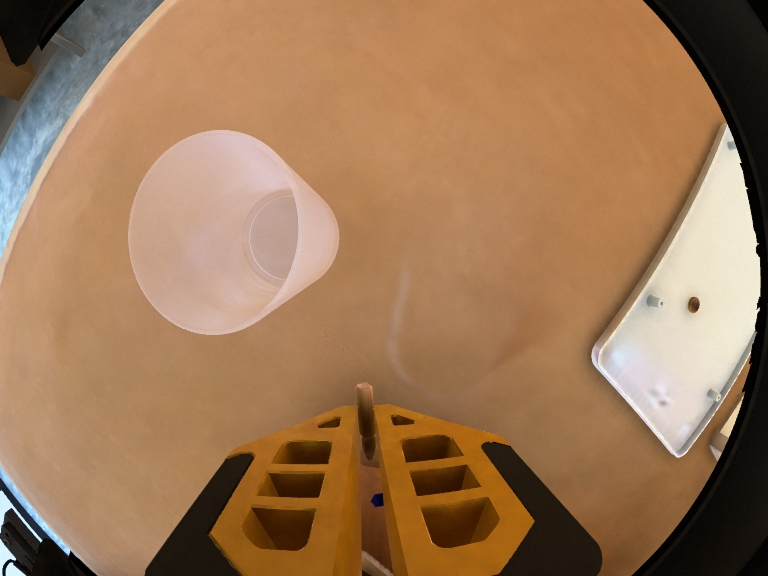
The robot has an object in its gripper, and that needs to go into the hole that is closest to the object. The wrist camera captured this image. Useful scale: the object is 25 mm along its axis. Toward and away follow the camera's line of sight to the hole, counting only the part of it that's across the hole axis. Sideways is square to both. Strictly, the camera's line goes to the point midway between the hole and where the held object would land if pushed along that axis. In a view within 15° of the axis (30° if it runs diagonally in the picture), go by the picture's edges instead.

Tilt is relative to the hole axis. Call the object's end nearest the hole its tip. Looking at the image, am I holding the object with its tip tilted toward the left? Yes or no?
Yes
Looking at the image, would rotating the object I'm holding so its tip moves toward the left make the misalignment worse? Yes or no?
Yes
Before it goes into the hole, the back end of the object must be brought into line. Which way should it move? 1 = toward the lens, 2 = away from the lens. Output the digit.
1
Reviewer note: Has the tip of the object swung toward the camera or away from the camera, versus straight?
The tip has swung 11° toward the camera.
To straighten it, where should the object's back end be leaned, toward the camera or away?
It should be leaned toward the camera.
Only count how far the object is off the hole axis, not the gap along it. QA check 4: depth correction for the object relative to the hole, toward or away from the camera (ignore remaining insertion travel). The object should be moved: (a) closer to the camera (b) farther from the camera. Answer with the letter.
a
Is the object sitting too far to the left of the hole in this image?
No
